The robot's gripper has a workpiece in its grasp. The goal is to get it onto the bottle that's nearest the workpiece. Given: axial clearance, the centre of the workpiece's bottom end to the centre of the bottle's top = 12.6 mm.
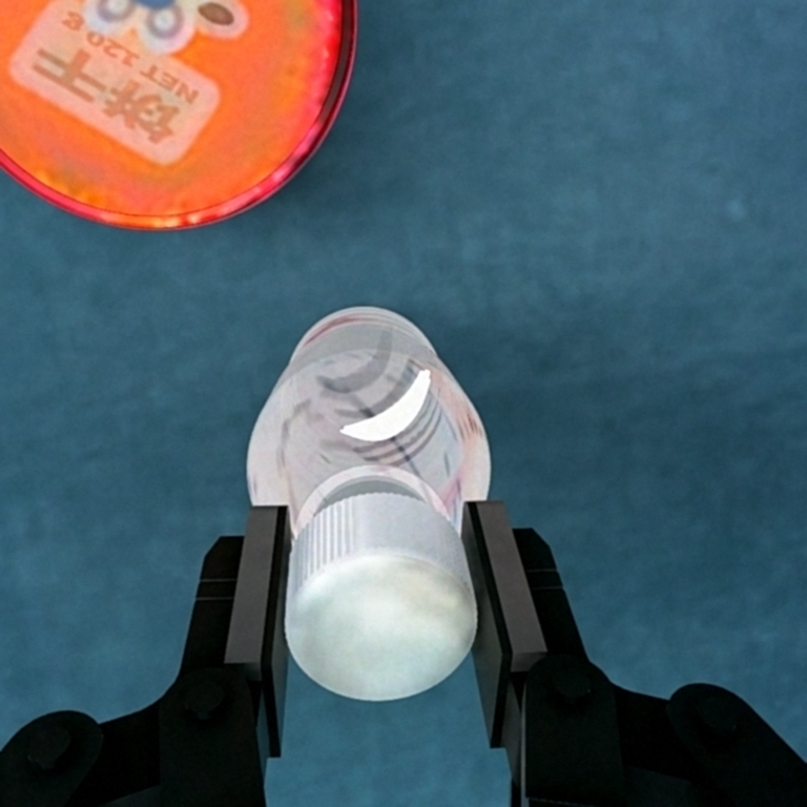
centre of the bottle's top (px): (373, 542)
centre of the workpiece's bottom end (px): (377, 566)
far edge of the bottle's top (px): (378, 616)
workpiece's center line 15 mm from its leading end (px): (381, 621)
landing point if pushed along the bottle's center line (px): (376, 541)

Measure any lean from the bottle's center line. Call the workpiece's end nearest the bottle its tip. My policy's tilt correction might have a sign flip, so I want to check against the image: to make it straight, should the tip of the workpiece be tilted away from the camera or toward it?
The tip should be tilted away from the camera.

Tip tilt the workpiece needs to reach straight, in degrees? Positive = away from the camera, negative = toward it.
+14°
